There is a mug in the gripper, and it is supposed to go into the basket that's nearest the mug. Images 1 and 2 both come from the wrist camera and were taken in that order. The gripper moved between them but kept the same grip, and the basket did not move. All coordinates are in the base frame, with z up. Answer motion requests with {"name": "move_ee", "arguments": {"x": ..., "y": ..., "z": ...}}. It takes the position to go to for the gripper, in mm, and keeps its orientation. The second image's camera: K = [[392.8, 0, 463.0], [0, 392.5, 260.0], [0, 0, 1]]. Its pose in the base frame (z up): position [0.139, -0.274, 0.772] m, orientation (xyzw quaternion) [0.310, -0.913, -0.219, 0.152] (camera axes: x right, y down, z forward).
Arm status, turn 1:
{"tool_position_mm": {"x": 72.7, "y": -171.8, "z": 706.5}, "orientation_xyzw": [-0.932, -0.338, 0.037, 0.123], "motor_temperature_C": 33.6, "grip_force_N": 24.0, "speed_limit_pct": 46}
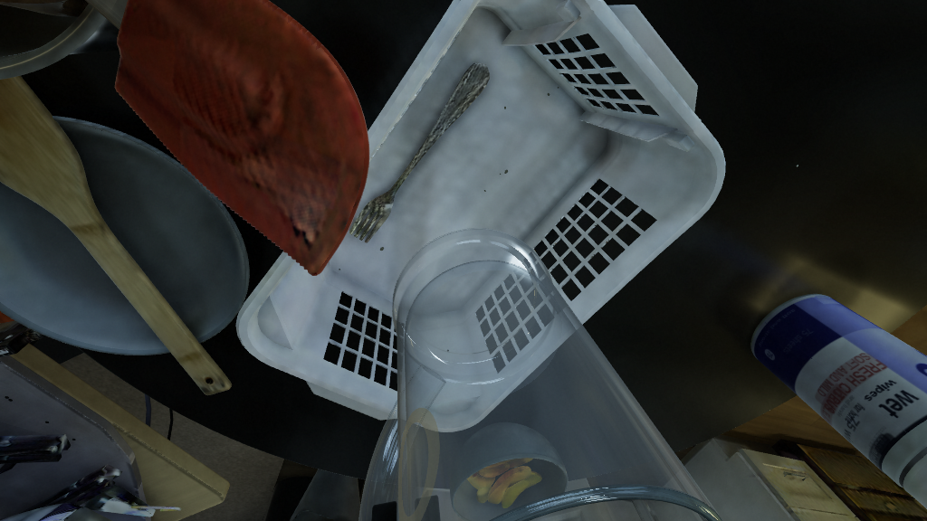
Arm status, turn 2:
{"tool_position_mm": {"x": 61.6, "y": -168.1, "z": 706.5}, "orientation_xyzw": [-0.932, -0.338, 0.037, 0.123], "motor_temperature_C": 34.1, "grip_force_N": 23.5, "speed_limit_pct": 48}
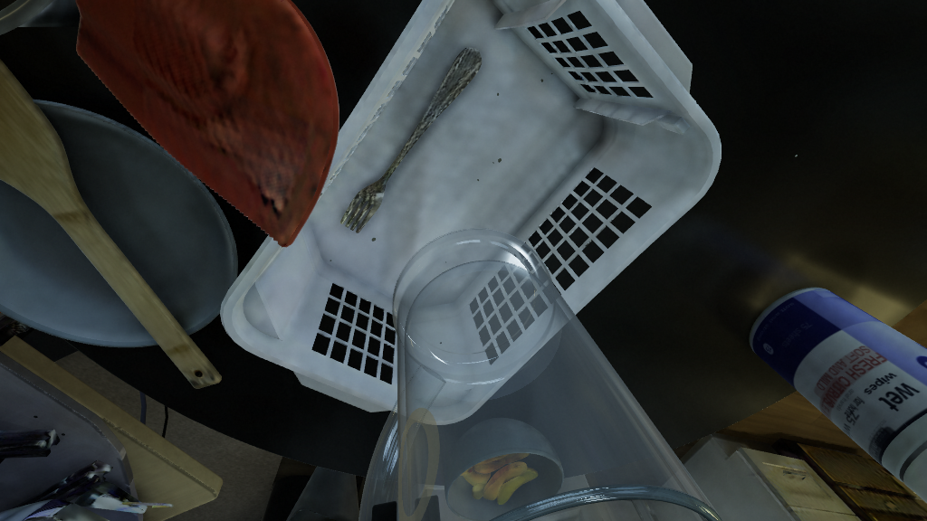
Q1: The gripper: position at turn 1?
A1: {"x": 72.7, "y": -171.8, "z": 706.5}

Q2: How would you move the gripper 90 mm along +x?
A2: {"name": "move_ee", "arguments": {"x": 151.6, "y": -168.1, "z": 706.5}}
